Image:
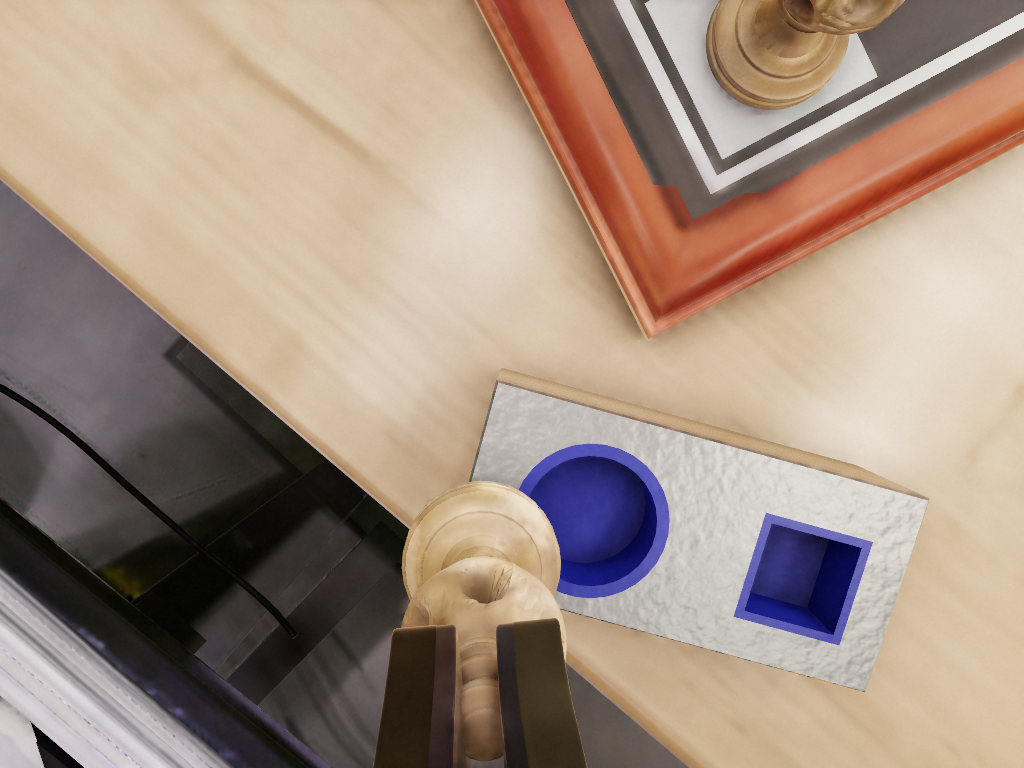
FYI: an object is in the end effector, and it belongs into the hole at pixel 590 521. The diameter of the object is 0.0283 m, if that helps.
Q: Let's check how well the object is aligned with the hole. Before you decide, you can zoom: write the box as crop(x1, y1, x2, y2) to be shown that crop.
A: crop(250, 248, 770, 768)
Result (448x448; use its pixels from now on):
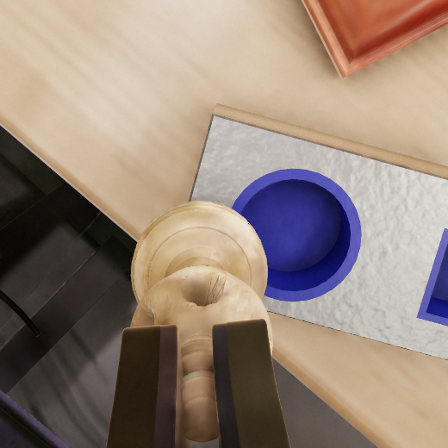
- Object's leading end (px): (199, 265)
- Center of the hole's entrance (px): (293, 235)
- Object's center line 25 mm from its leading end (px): (199, 300)
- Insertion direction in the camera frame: [0.02, -0.09, 1.00]
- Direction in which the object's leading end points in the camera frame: [-0.04, -0.03, 1.00]
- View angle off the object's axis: 14°
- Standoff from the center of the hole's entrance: 27.1 mm
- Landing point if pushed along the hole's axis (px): (205, 231)
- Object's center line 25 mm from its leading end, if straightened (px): (191, 308)

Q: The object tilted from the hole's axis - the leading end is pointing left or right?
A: Left

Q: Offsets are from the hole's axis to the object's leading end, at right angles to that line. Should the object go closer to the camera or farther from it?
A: Farther

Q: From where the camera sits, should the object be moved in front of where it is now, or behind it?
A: behind

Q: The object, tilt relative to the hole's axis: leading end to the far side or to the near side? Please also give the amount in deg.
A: 3° to the far side

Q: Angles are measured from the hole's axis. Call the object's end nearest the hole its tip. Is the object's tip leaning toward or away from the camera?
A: It's leaning away from the camera.
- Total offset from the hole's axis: 22.5 mm
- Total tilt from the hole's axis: 5°
